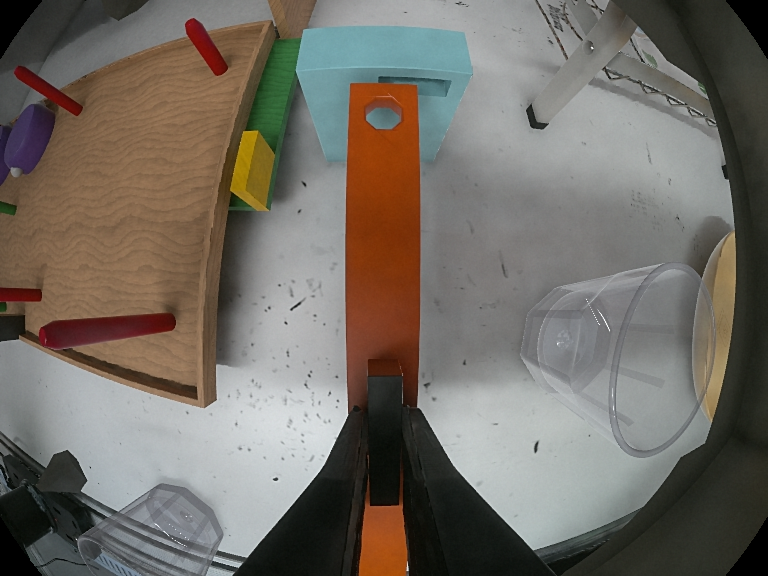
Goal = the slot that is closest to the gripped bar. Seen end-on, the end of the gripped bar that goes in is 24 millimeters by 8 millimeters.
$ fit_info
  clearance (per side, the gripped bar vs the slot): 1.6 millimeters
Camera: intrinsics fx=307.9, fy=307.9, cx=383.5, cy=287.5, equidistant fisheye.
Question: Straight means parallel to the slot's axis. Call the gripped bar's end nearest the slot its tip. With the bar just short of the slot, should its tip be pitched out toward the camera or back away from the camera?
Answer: Back away from the camera
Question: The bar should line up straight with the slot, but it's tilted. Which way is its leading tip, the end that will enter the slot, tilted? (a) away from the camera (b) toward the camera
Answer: b
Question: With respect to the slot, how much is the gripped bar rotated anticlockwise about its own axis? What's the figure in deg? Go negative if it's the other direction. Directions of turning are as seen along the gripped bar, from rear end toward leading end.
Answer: -1
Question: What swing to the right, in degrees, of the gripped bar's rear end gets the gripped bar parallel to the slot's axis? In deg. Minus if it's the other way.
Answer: 1
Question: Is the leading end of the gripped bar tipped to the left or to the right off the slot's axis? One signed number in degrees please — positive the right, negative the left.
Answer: 1
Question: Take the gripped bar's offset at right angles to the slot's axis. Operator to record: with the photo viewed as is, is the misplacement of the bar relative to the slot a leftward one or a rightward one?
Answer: Leftward
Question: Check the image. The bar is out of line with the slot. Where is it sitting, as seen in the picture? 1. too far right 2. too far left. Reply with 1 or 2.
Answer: 2
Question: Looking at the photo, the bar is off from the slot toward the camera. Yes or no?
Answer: Yes
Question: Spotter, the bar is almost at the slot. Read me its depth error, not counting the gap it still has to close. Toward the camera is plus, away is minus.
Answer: +3.6 mm
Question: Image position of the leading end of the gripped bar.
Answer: [383, 88]
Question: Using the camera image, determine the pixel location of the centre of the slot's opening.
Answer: [413, 86]
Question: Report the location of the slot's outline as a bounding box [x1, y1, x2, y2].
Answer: [377, 76, 452, 97]
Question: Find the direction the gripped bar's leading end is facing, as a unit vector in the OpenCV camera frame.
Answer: [0.00, -1.00, -0.07]
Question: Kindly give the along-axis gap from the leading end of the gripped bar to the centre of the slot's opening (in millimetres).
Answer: 3.5 mm
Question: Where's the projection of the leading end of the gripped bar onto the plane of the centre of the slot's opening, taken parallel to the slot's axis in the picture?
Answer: [383, 81]
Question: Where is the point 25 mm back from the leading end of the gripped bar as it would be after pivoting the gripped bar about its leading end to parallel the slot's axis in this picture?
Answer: [384, 145]
